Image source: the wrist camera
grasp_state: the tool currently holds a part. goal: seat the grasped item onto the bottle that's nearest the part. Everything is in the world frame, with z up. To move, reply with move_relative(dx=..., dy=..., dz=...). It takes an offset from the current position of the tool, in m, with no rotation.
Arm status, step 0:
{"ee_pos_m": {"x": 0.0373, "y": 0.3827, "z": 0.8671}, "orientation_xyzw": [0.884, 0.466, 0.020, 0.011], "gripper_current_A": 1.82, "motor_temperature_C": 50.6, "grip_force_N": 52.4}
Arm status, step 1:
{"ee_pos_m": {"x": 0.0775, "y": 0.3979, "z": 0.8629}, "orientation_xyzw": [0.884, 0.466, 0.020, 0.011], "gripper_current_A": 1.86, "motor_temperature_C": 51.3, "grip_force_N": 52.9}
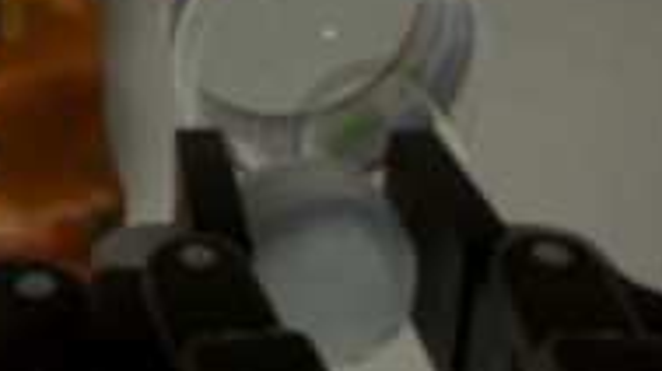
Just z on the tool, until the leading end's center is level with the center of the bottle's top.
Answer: move_relative(dx=0.0000, dy=0.0000, dz=-0.0347)
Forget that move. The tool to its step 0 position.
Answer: move_relative(dx=-0.0402, dy=-0.0152, dz=0.0042)
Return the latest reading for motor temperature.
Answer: 51.3 C
